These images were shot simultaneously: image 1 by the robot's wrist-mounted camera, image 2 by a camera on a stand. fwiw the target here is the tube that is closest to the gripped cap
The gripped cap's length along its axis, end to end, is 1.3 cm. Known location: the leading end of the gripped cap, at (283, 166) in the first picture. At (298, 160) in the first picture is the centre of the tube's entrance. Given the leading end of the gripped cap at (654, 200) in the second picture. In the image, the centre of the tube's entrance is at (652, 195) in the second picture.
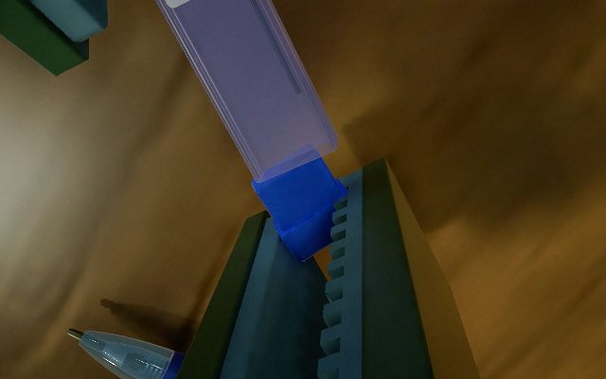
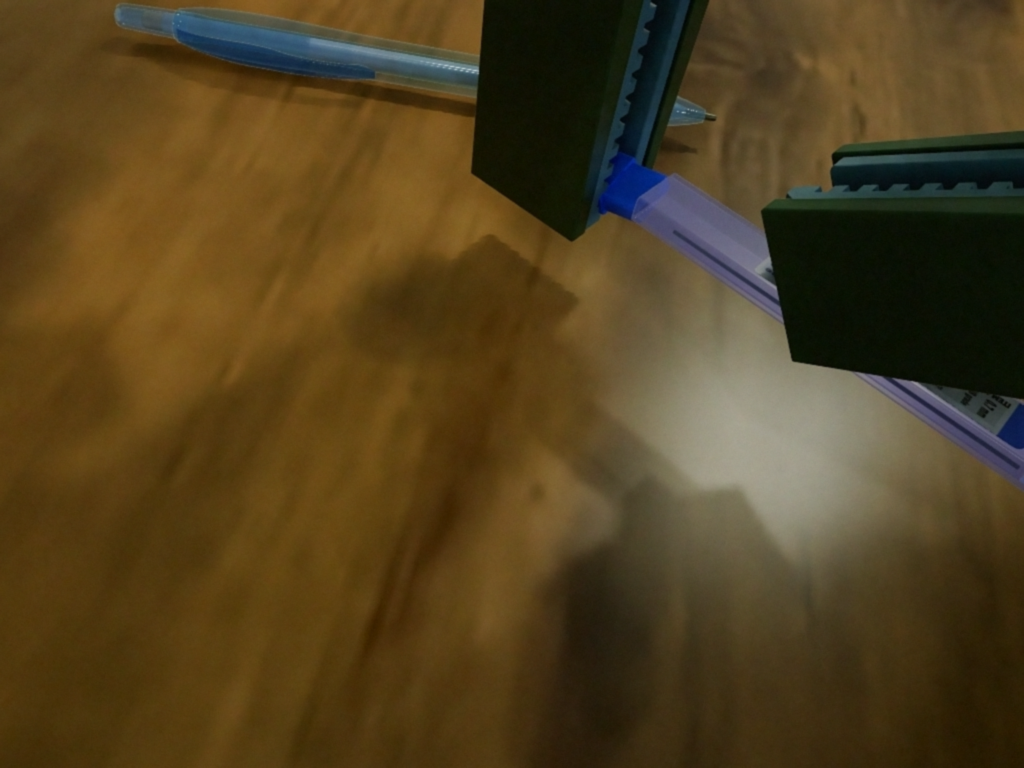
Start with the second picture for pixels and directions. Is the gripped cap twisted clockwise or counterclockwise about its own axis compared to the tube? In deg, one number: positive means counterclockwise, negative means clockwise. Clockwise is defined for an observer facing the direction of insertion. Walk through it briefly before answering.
Across its leading end, its midline runs from (638, 219) to (670, 181)
Matched to the tube, that would run from (638, 212) to (670, 188)
So it's rolled about 18° clockwise
Answer: -18
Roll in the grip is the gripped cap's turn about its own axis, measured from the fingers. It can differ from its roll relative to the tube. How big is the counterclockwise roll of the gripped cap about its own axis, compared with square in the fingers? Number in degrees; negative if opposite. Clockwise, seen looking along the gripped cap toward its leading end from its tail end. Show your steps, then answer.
Across its leading end, its midline runs from (638, 219) to (670, 181)
Square in the fingers, that would run from (638, 212) to (670, 188)
So it's rolled about 18° clockwise
Answer: -18
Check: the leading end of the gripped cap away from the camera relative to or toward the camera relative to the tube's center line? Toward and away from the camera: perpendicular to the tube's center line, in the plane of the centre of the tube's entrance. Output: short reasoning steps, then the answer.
The second picture: leading end at (654, 200), tube at (652, 195)
The first picture: leading end at (283, 166), tube at (298, 160)
Let g be the gap along the axis, d the offset away from the second picture's camera, and s the offset downward in the second picture
s ≈ 0.5 mm
In the second picture it looks -0.6 mm out along the axis: 0.94 g - 0.34 d = -0.6
In the first picture it looks -2.0 mm across the axis (right is positive): -0.57 d + 0.82 s = -2.0
Solving: g = 0.9 mm, d = 4.2 mm
Answer: Away
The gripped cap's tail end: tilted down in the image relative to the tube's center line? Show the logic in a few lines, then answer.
Leading end at (654, 200)
10 mm back along its center line: (606, 181)
If it were straight, that would be at (608, 169)
The difference has a component of 11.2 px down in the image
At about 5.97 px/mm, that's 11.2 / 5.97 = 1.9 mm
Its tail end leans asin(1.9 / 10) = 11° that way, so its leading end points up in the image
Answer: Yes
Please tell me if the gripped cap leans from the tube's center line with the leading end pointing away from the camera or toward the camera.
Toward
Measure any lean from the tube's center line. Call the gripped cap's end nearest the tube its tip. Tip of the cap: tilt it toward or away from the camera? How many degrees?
Away, 8°
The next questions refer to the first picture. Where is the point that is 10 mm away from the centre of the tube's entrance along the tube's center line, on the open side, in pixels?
(333, 229)
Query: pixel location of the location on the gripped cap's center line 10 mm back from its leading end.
(318, 221)
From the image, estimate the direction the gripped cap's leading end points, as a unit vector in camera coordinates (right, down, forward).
[-0.46, -0.71, -0.53]
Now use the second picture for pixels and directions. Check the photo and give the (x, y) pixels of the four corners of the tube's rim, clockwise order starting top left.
(638, 199), (672, 174), (666, 192), (632, 216)
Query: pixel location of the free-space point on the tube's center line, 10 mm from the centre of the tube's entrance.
(606, 164)
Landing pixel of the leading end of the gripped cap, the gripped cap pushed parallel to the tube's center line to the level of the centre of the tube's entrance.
(658, 203)
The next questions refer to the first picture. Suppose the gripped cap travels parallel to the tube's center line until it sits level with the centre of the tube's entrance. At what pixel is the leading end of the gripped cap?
(279, 160)
